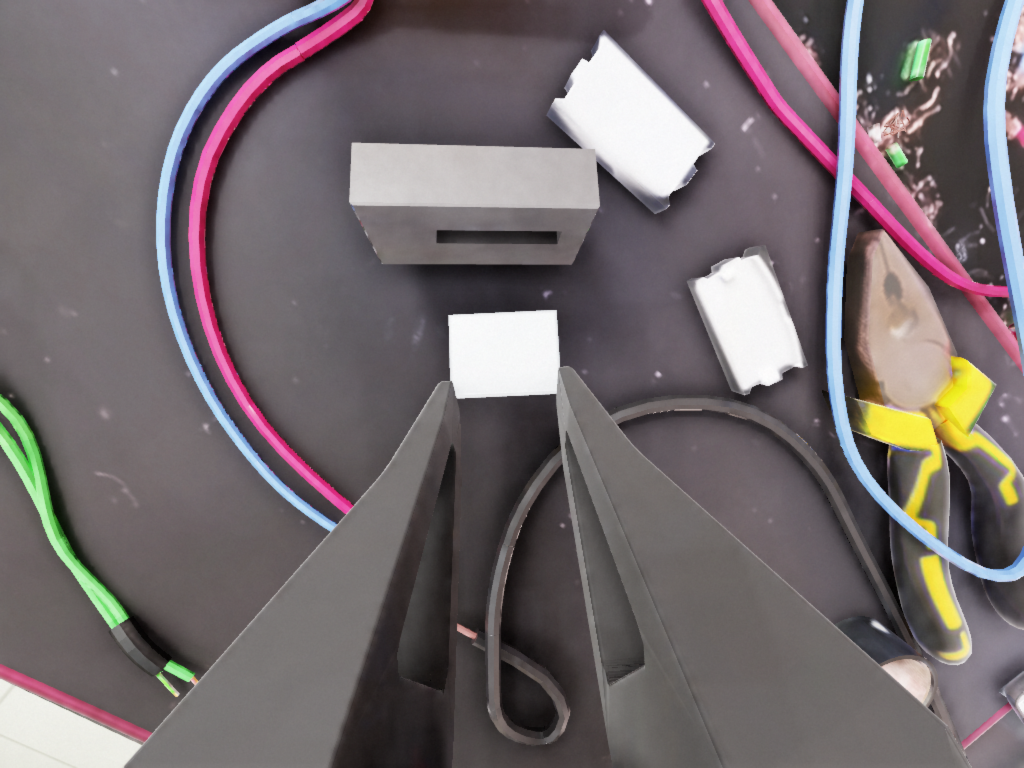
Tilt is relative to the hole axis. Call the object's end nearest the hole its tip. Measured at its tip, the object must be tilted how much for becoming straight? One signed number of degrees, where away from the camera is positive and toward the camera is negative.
+2°
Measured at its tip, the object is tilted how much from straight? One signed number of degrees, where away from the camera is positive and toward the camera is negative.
-2°
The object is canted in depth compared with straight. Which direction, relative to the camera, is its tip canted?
Toward the camera
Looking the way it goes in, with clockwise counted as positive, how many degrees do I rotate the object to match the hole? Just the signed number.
+5
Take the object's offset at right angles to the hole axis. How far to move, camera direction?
6.8 mm toward the camera.
